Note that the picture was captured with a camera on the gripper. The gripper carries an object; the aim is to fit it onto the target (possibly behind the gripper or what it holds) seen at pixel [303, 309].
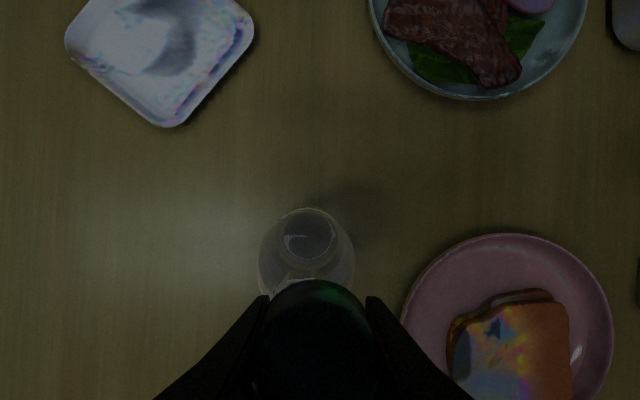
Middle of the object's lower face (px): (315, 335)
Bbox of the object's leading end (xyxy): [258, 279, 371, 391]
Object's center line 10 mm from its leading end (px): (315, 352)
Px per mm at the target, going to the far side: 2.6
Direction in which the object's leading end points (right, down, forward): [-0.02, -0.01, 1.00]
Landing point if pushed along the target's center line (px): (313, 299)
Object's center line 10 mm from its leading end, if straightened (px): (315, 352)

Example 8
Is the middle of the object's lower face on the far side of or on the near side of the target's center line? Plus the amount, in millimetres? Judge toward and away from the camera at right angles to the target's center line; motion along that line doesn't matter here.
4 mm to the near side

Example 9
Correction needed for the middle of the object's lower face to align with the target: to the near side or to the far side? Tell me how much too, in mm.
4 mm to the far side

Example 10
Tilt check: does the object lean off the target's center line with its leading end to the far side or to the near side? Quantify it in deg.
1° to the far side
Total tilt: 1°
